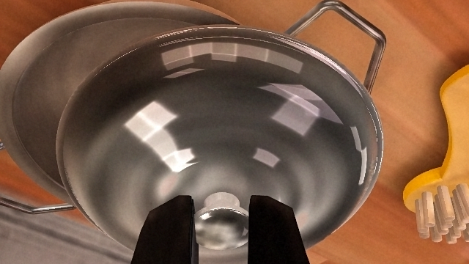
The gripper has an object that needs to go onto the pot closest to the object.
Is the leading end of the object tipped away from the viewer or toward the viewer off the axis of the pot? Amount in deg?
away, 6°

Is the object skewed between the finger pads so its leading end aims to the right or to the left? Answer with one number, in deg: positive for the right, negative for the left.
-2

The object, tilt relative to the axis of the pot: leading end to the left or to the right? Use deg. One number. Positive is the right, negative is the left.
0

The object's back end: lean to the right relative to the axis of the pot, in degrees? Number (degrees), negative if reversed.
0

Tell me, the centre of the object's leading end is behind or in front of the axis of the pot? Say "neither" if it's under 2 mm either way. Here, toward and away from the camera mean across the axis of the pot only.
in front

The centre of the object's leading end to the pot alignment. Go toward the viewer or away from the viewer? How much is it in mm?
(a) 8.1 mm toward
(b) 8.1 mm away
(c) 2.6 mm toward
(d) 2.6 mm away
d
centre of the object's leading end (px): (221, 169)
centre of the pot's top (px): (158, 139)
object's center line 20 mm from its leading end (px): (223, 223)

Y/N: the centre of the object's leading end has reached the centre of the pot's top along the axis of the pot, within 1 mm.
no
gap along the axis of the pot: 12.8 mm
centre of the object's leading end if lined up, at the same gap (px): (154, 172)
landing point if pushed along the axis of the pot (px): (221, 136)
